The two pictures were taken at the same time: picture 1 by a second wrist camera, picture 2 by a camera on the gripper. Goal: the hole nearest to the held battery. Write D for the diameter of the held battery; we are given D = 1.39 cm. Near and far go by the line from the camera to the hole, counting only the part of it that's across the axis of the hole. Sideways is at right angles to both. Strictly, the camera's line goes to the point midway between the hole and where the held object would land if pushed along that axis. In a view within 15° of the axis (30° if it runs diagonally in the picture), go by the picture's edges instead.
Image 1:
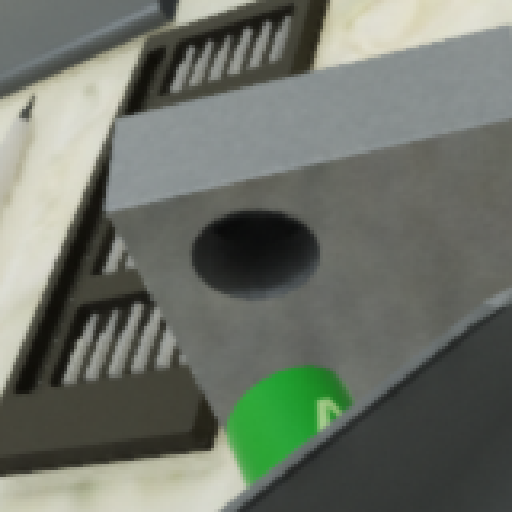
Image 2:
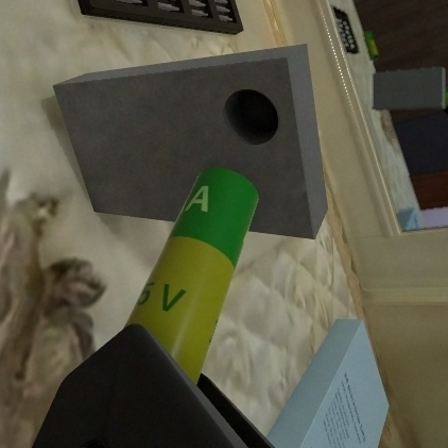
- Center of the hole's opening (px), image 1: (256, 256)
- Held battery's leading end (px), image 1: (283, 407)
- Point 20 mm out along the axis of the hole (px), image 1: (256, 379)
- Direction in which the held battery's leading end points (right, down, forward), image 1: [-0.37, -0.48, 0.79]
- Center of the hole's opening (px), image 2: (249, 117)
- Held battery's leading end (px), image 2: (229, 185)
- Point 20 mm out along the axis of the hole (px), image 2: (218, 145)
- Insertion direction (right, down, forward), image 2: [0.48, -0.36, 0.80]
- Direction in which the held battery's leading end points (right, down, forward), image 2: [0.36, -0.66, 0.67]
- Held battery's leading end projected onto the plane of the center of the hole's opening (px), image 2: (274, 133)
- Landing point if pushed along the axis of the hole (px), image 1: (278, 213)
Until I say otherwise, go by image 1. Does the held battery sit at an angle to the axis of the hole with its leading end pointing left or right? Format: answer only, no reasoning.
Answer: Left
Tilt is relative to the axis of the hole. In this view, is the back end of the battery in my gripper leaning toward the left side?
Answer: No
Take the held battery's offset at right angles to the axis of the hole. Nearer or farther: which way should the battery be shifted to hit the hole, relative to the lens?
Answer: Farther
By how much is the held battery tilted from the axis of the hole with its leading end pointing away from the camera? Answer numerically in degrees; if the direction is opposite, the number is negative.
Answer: 7.3
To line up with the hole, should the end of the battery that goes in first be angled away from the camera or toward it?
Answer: toward
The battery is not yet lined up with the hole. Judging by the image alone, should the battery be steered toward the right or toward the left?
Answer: Toward the left
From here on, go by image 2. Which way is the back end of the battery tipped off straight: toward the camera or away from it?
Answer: The back end is tipped away from the camera.
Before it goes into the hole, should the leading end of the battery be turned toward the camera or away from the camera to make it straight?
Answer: away
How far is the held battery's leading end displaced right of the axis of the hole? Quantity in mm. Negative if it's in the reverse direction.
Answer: 8
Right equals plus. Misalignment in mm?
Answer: 8 mm
